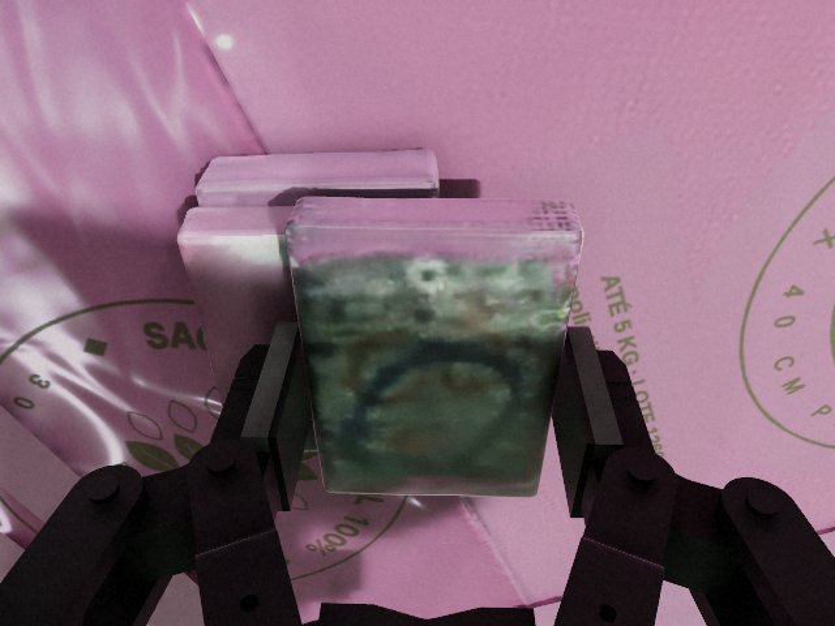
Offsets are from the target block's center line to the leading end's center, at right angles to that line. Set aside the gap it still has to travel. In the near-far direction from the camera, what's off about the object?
It's too near the camera.
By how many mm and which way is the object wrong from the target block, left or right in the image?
24.9 mm right
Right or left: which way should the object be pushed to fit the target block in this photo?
It should be pushed to the left.
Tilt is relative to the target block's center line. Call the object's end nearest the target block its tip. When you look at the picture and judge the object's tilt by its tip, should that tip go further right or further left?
The tip should go further left.
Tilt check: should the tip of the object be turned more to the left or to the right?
left
